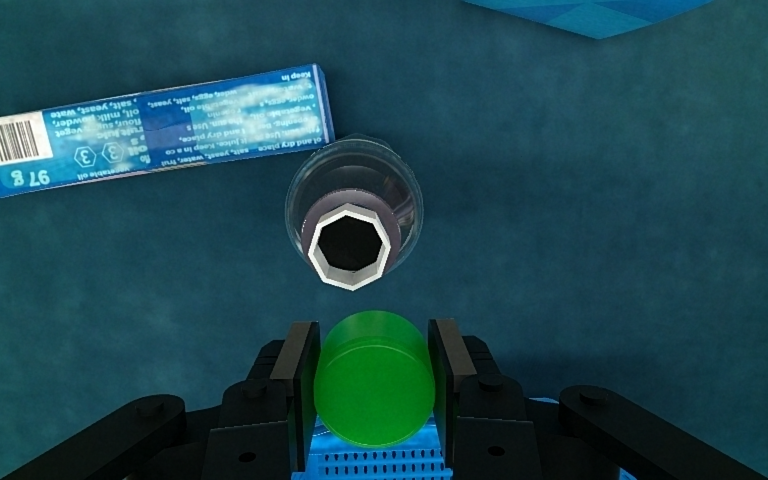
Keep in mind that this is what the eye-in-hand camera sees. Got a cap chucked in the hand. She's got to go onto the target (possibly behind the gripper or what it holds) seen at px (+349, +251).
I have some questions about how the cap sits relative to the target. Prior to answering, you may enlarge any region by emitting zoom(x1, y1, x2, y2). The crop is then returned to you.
zoom(150, 100, 530, 480)
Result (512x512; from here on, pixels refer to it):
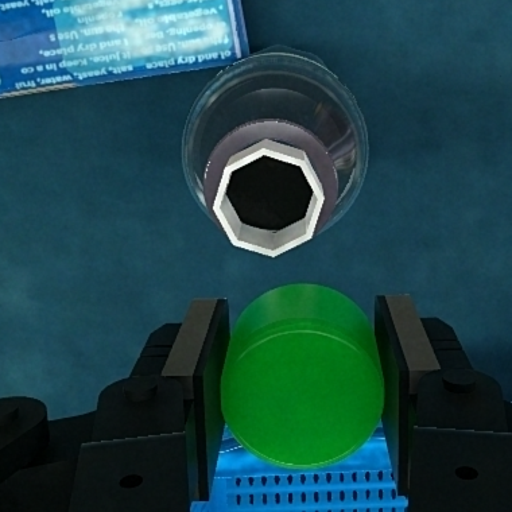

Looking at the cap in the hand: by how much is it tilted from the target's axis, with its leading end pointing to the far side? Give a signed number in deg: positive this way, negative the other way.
-2

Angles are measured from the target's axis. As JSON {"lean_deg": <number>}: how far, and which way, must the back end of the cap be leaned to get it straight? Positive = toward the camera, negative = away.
{"lean_deg": 2}

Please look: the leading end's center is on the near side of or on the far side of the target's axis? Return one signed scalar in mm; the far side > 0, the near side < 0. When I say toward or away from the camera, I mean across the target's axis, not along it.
26.6

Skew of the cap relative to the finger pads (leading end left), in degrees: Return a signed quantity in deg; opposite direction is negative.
0
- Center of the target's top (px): (268, 203)
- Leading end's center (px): (303, 353)
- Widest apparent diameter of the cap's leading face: 148 px
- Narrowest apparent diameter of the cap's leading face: 136 px
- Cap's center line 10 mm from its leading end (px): (302, 376)
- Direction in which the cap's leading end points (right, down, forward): [-0.01, -0.24, 0.97]
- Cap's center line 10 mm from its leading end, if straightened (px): (303, 374)
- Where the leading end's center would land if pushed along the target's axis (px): (301, 315)
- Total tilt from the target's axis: 3 degrees
